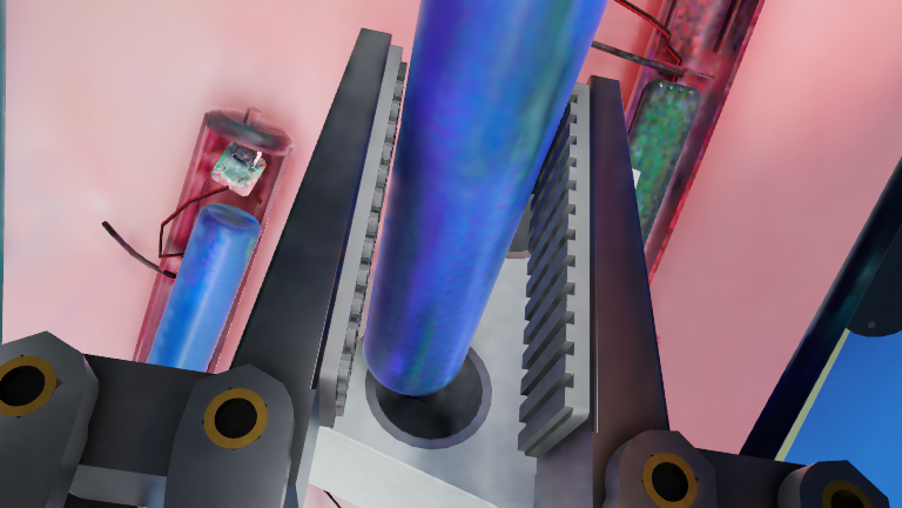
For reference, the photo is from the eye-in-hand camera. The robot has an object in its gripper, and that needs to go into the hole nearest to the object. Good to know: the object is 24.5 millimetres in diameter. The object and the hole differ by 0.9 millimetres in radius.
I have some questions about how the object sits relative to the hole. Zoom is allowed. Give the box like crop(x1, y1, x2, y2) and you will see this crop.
crop(180, 8, 680, 508)
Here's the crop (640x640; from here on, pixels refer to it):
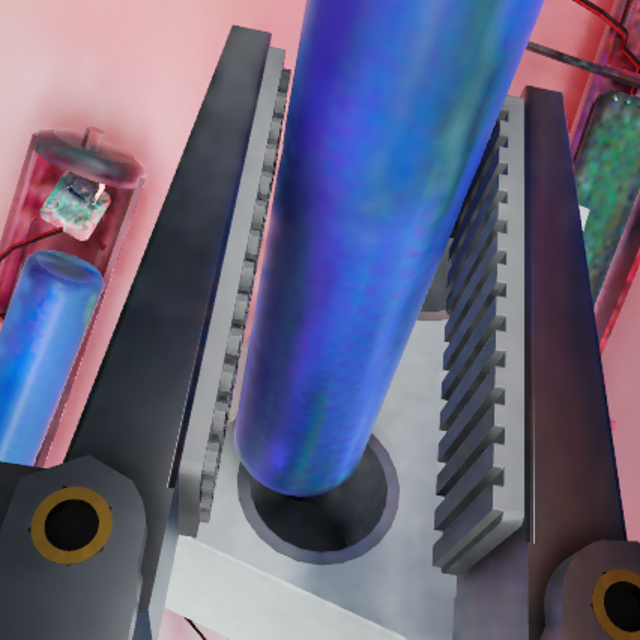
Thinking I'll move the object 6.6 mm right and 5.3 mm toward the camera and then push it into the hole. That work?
Not yet. Tilt the object's back end 4 degrees toward the camera, pivoting on its leading end. Then make that move, and slide it straight in.
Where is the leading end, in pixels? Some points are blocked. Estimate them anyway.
(297, 443)
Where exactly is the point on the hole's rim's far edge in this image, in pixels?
(340, 425)
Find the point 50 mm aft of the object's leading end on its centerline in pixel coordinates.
(346, 271)
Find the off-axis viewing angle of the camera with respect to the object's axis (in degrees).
31 degrees
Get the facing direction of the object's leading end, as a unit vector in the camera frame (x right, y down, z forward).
[-0.19, 0.62, 0.76]
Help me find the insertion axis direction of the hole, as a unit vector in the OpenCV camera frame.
[-0.19, 0.56, 0.80]
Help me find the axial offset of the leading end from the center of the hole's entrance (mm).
2.2 mm
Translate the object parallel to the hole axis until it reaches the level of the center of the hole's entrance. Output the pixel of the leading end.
(296, 448)
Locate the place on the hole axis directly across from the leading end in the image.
(321, 478)
